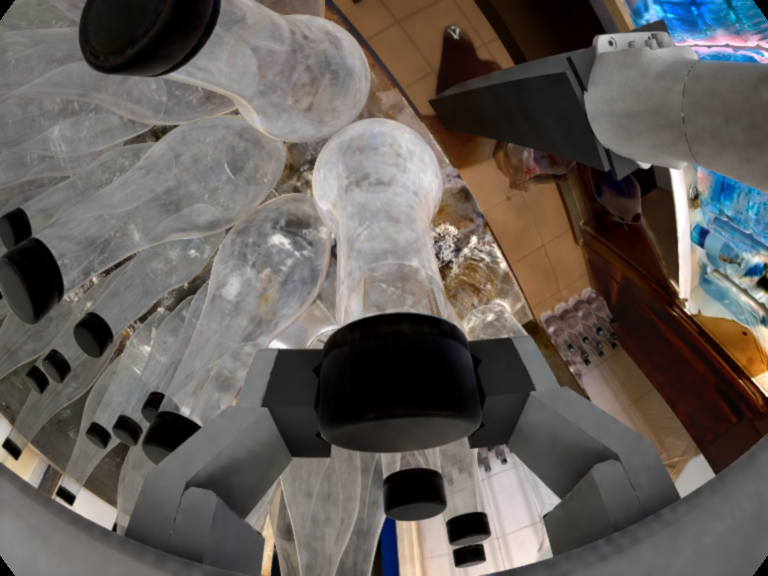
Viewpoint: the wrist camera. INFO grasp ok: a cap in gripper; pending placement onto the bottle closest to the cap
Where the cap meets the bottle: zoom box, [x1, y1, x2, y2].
[280, 240, 550, 510]
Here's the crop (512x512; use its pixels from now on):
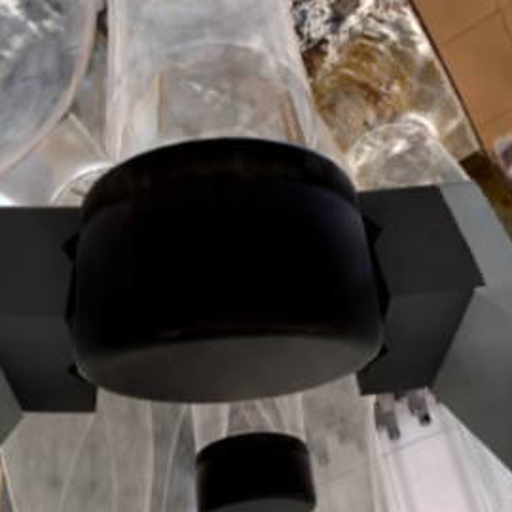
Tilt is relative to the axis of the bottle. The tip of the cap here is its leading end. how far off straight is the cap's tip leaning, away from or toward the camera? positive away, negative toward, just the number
-19.2°
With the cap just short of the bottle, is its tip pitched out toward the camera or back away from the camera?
Out toward the camera
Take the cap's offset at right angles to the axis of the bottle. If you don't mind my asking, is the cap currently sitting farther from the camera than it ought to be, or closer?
closer
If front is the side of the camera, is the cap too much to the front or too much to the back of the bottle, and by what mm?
Too much to the front, 3.0 mm.
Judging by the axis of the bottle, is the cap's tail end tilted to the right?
no
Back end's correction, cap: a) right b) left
a
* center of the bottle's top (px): (219, 200)
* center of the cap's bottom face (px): (219, 217)
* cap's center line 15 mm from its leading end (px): (228, 350)
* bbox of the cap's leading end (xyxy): [80, 135, 355, 273]
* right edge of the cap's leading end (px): (355, 204)
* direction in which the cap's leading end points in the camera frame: [-0.04, -0.76, 0.65]
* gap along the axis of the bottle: 6.6 mm
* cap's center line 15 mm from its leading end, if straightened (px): (230, 326)
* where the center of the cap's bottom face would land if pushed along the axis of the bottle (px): (215, 180)
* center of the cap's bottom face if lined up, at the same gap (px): (223, 237)
